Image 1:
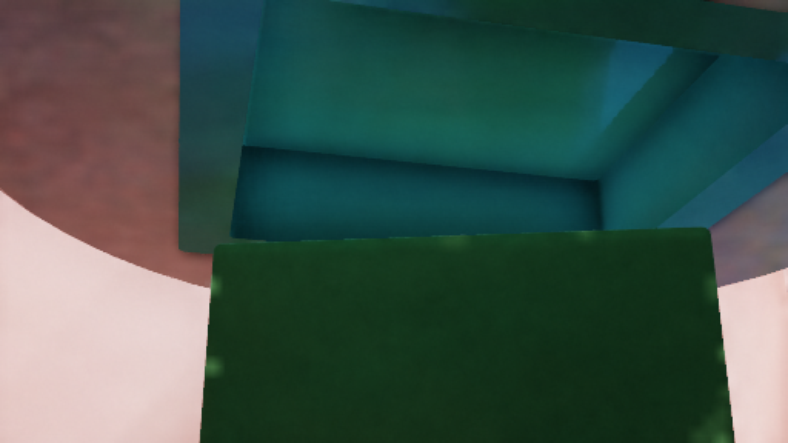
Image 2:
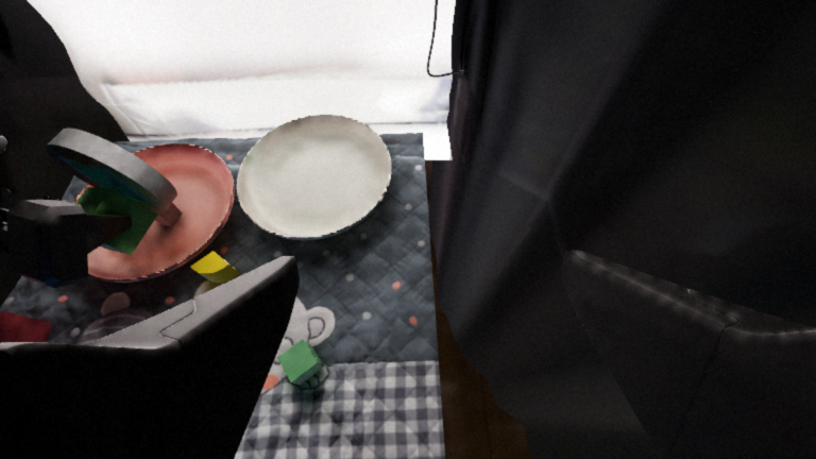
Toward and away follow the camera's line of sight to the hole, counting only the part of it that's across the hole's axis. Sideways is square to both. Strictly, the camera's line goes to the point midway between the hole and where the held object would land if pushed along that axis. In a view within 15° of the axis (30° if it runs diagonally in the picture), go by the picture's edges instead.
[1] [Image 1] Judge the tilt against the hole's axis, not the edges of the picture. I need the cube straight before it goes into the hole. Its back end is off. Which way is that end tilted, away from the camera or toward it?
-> Away from the camera.

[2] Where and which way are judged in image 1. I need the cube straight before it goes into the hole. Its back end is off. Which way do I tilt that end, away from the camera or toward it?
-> Toward the camera.

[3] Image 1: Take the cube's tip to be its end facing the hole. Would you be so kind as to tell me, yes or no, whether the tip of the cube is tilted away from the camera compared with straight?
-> No

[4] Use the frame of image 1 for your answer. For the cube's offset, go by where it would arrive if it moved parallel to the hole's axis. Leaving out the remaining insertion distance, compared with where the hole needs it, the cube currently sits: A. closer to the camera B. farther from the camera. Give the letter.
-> B

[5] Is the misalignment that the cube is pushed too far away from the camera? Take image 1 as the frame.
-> Yes

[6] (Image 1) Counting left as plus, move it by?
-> -3 mm

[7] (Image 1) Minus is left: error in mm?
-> -3 mm

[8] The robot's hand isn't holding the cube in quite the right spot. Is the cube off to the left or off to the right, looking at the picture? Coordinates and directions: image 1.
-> It's off to the left.
